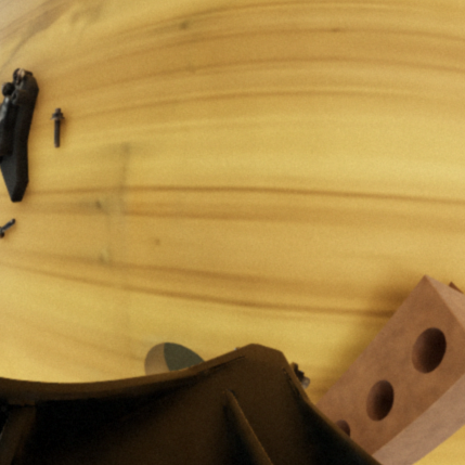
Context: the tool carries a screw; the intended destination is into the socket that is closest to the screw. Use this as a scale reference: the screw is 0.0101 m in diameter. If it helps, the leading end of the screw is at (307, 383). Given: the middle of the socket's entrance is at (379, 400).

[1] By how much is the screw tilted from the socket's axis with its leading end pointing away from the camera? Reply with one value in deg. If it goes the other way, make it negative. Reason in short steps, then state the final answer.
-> Leading end at (307, 383)
10 mm back along its center line: (281, 372)
If it were straight, that would be at (281, 376)
The difference has a component of 1.4 px farther from the camera
At about 1.09 px/mm, that's 1.4 / 1.09 = 1.3 mm
Its back end leans asin(1.3 / 10) = 7° that way, so its leading end points closer to the camera
Answer: -7
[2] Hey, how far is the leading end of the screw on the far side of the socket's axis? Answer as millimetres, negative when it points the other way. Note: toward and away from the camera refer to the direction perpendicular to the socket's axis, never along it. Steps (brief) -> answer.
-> Leading end at (307, 383), socket at (379, 400)
Gap along the axis ≈ 27.3 mm
Pushed straight in, it lands at (370, 399)
Its miss has a component of 8.8 px farther from the camera
Scale that way ≈ 1.62 px/mm
Offset = 8.8 / 1.62 = 5.4 mm
Answer: 5.4
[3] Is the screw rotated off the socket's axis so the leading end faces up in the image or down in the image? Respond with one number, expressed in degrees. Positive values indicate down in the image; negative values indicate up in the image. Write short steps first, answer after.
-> Leading end at (307, 383)
10 mm back along its center line: (281, 372)
If it were straight, that would be at (281, 376)
The difference has a component of 3.5 px up in the image
At about 2.94 px/mm, that's 3.5 / 2.94 = 1.2 mm
Its back end leans asin(1.2 / 10) = 7° that way, so its leading end points down in the image
Answer: 7
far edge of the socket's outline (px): (367, 397)
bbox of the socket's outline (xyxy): [365, 379, 394, 421]
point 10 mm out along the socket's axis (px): (357, 395)
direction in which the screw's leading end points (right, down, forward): [0.87, 0.47, 0.15]
